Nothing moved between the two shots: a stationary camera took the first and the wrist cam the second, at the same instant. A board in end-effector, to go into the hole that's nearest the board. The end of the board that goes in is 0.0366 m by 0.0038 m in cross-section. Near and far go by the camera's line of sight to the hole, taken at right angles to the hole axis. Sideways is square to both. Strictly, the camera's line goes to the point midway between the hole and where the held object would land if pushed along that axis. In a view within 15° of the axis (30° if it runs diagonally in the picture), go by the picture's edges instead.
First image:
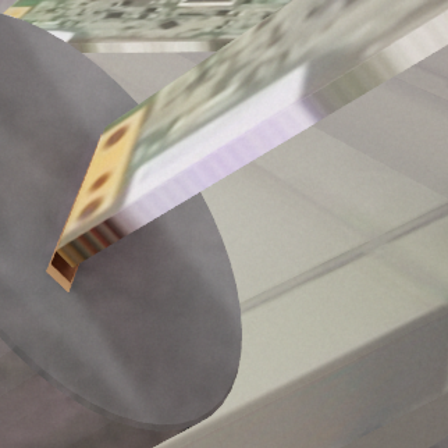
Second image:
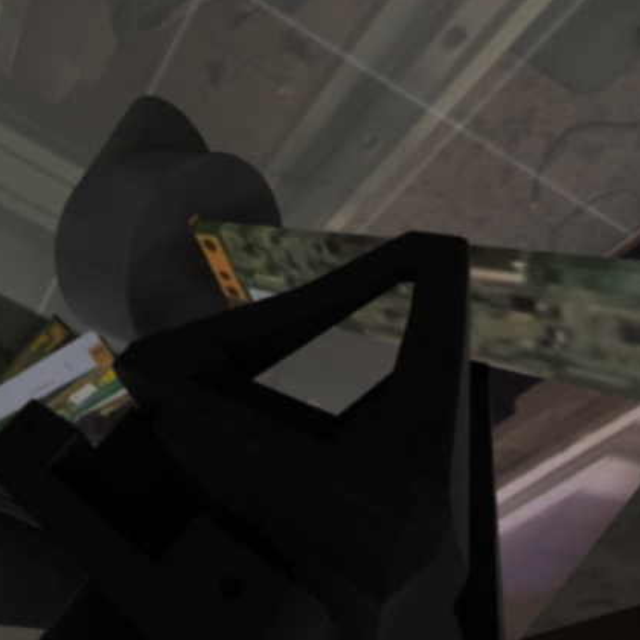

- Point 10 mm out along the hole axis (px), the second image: [235, 267]
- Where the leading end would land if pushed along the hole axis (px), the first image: [82, 198]
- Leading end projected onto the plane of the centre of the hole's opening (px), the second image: [211, 262]
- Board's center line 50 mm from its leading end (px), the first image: [349, 27]
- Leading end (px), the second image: [213, 263]
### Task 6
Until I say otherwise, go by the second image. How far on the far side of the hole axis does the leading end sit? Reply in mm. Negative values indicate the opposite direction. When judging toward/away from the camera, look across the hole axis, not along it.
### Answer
-1.9
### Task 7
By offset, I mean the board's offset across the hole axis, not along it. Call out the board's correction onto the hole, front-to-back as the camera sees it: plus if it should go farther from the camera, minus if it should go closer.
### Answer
+1.9 mm
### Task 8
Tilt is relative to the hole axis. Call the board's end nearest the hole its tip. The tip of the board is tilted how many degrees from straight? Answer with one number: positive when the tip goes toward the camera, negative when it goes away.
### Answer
+2°
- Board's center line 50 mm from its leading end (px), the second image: [338, 285]
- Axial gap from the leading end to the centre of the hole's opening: 1.3 mm
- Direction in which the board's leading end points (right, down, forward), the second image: [-0.70, -0.11, 0.71]
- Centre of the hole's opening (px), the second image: [214, 263]
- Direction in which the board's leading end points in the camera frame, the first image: [-0.69, 0.42, 0.59]
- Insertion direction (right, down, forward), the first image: [-0.65, 0.46, 0.60]
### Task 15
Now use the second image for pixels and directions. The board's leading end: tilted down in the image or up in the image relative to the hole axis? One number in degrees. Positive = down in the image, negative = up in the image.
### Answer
2
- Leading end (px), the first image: [88, 194]
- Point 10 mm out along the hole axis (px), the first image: [130, 176]
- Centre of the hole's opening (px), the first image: [86, 207]
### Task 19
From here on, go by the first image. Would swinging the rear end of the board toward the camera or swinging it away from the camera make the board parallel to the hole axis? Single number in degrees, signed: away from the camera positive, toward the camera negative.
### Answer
0
